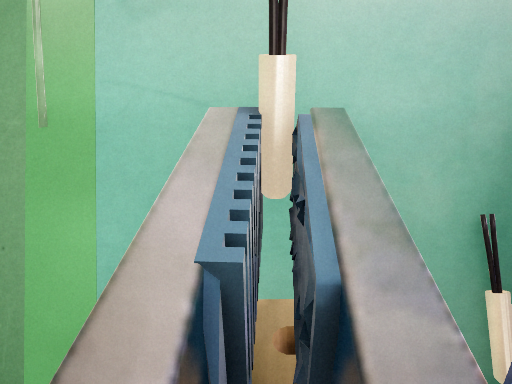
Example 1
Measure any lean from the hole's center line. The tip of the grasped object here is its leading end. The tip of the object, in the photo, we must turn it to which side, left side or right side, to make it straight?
right
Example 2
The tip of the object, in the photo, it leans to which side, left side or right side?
left
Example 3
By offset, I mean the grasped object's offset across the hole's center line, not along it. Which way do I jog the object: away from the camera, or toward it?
toward
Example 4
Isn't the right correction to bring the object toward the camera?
Yes
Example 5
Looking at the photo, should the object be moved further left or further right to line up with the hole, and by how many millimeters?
Further right, 2 mm
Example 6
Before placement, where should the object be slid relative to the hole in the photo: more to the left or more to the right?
It should be slid more to the right.
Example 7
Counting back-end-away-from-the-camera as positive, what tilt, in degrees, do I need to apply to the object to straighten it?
-2.5 degrees
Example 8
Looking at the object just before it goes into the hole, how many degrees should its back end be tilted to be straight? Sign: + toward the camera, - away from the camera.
+2.5°
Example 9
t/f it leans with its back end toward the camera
false
